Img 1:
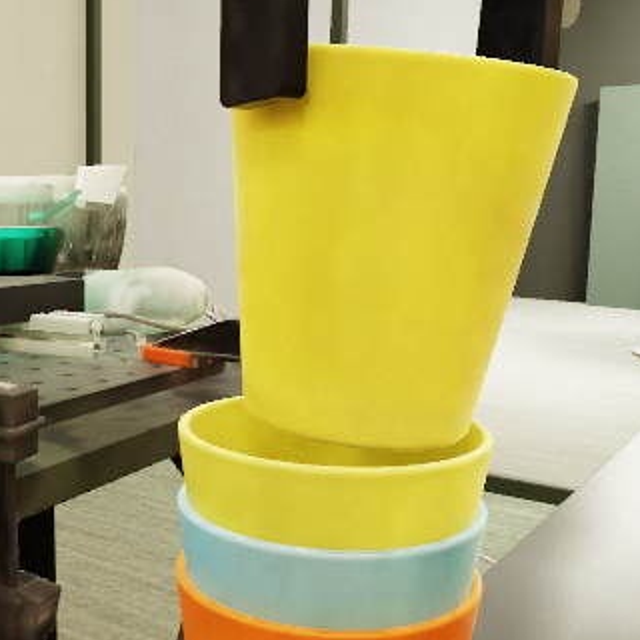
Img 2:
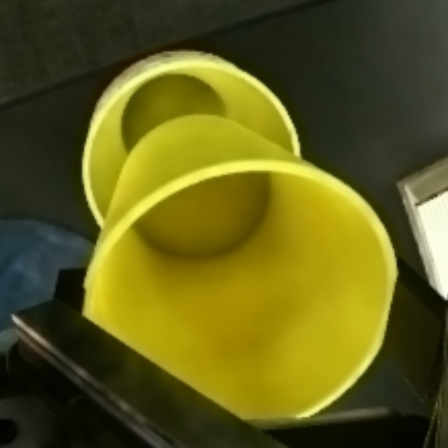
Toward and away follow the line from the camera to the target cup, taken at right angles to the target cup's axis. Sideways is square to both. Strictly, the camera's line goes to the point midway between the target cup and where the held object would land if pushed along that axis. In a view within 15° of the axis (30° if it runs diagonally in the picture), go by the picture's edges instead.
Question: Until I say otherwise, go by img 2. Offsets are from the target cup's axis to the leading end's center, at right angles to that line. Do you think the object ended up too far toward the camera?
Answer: No
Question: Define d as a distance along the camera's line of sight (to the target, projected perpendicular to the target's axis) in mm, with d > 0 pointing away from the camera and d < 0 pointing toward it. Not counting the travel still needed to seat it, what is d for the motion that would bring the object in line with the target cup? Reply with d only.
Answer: -6.0
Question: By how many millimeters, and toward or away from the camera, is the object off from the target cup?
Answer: 6.0 mm away from the camera.
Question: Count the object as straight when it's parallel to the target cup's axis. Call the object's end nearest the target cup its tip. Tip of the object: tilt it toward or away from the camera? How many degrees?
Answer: Away, 4.6°
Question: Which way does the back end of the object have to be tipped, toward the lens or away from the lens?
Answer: Toward the lens
